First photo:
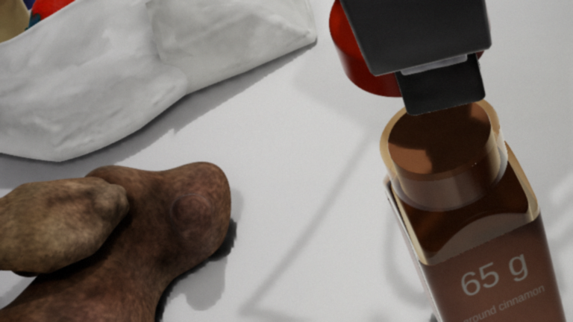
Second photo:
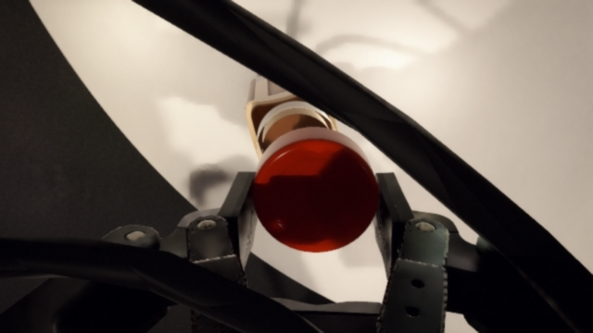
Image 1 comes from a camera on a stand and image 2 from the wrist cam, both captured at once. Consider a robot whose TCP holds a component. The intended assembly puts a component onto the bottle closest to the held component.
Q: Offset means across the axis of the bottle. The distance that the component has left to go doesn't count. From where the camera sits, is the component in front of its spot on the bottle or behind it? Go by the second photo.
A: behind
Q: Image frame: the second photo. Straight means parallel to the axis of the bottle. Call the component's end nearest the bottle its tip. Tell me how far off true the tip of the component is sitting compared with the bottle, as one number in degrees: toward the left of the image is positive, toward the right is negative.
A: -4.6°
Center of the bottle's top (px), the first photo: [438, 133]
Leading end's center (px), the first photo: [414, 40]
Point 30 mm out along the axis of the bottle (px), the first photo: [415, 63]
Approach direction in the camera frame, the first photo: [0.33, 0.67, 0.67]
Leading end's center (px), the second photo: [314, 182]
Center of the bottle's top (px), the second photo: [298, 149]
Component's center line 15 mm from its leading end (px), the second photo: [315, 200]
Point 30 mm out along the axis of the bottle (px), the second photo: [304, 174]
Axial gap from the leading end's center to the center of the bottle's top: 36 mm
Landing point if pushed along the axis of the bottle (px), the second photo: [306, 151]
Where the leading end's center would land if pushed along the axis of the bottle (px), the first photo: [441, 125]
